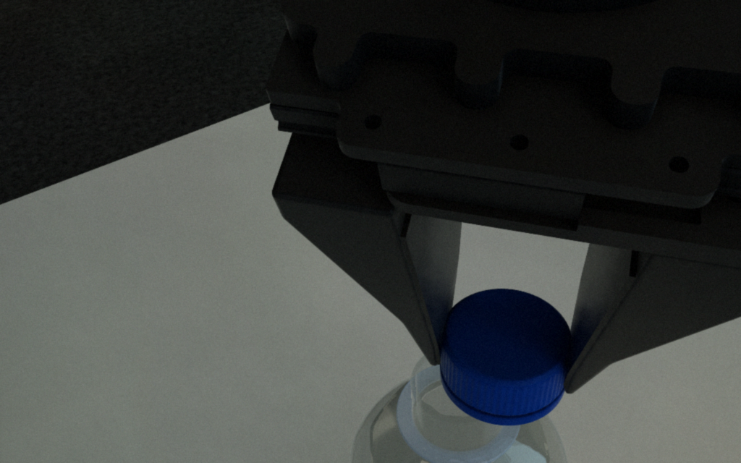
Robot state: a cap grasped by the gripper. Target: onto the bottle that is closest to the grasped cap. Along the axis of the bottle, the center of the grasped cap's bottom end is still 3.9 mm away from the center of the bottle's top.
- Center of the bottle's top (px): (458, 381)
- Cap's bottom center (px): (502, 373)
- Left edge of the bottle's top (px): (410, 377)
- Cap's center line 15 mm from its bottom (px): (506, 332)
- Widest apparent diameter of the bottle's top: 97 px
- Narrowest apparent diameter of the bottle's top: 79 px
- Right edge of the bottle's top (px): (508, 386)
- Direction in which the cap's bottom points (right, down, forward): [0.05, 0.75, 0.66]
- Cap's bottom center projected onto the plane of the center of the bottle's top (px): (501, 383)

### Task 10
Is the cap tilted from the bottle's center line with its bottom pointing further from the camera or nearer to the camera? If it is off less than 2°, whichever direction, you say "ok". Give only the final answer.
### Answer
ok

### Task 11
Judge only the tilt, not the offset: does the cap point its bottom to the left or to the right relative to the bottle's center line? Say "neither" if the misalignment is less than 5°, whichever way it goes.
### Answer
neither
